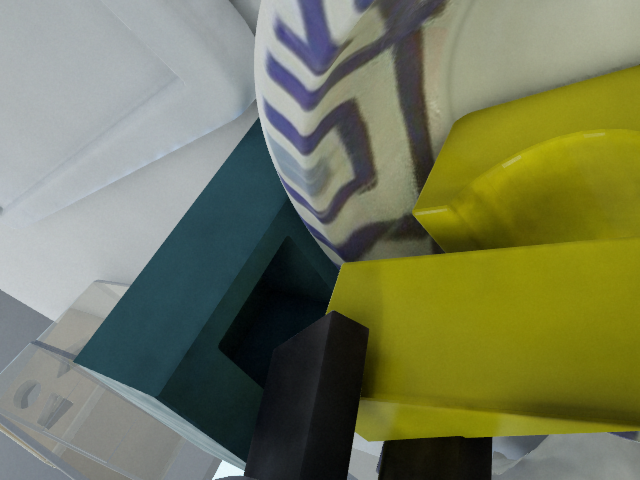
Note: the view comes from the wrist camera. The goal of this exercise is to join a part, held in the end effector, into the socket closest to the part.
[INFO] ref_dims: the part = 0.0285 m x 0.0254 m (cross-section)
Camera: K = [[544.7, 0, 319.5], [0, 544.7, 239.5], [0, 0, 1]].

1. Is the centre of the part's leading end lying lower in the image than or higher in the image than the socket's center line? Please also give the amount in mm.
Lower, 3.2 mm
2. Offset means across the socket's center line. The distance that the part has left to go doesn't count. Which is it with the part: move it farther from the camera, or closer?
Move it farther from the camera, 1.9 mm.
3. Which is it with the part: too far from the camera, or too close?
Too close to the camera, 1.9 mm.
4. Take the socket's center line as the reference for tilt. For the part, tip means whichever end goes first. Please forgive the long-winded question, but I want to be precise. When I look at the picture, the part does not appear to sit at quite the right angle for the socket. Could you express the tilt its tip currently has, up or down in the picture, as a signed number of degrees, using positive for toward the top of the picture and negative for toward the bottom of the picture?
-10°
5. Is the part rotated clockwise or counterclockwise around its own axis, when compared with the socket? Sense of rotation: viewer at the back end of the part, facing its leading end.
Counterclockwise
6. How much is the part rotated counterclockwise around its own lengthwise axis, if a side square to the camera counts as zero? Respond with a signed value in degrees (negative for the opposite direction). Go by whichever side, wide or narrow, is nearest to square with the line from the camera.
-26
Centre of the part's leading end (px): (353, 352)
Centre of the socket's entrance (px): (286, 322)
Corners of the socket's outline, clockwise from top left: (287, 233), (340, 302), (284, 408), (216, 347)
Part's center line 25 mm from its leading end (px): (468, 355)
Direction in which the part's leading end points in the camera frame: [-0.79, 0.10, 0.60]
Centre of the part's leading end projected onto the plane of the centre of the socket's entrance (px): (277, 334)
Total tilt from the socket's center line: 10°
